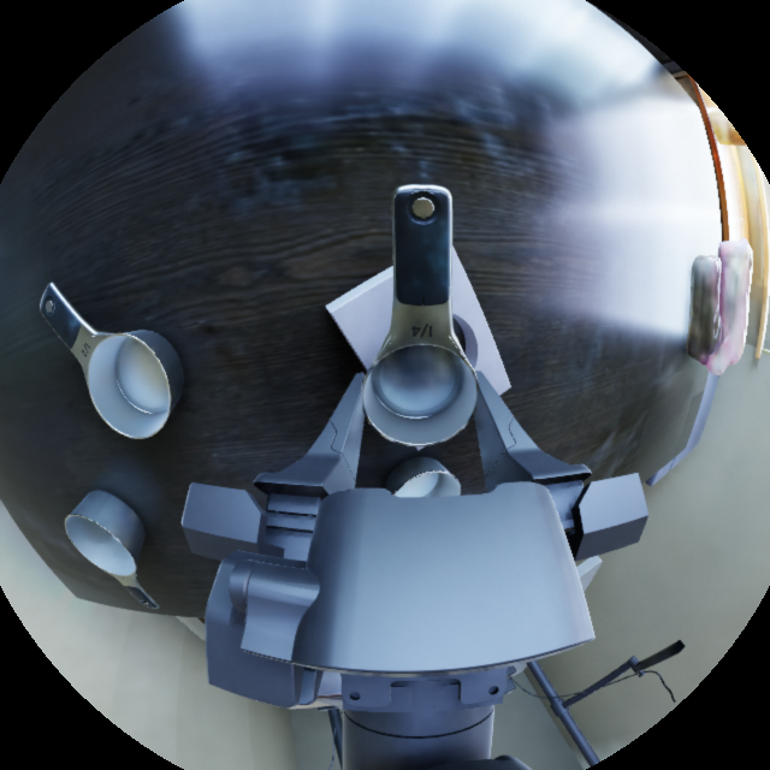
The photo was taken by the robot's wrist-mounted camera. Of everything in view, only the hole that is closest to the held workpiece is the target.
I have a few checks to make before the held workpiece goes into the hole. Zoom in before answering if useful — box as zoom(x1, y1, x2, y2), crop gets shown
zoom(300, 250, 520, 470)
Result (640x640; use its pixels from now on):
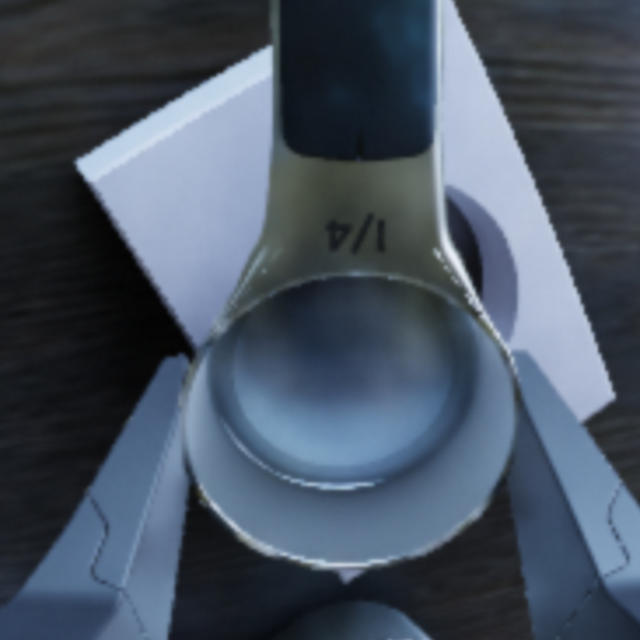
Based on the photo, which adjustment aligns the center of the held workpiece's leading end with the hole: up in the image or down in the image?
up
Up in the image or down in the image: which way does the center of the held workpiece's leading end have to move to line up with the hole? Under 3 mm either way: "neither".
up
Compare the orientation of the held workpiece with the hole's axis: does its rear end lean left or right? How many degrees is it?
left, 16 degrees
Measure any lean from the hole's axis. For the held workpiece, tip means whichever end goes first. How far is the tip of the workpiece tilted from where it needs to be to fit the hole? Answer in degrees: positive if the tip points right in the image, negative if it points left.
+16°
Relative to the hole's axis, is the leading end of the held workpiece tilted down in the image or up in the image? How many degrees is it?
up, 6 degrees
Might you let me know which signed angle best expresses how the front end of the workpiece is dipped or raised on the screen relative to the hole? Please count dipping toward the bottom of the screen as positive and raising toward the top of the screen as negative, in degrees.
-6°
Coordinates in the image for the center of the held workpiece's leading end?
[343, 369]
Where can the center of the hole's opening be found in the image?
[403, 311]
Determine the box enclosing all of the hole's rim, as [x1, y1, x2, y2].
[274, 177, 517, 435]
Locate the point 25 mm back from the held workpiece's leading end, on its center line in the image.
[352, 432]
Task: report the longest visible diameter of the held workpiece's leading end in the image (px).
273 px
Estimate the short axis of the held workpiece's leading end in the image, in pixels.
246 px
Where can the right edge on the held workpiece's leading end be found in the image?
[477, 375]
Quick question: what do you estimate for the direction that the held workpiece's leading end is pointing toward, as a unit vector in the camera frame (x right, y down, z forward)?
[0.04, -0.45, 0.89]
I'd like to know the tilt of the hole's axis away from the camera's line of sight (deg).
28 degrees
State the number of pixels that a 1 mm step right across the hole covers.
4.2
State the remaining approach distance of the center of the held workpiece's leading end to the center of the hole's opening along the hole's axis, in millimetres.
14 mm
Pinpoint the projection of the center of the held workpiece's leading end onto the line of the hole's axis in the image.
[431, 329]
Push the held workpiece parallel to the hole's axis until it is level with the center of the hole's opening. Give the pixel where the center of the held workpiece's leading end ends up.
[320, 348]
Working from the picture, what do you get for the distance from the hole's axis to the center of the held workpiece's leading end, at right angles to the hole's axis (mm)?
20 mm
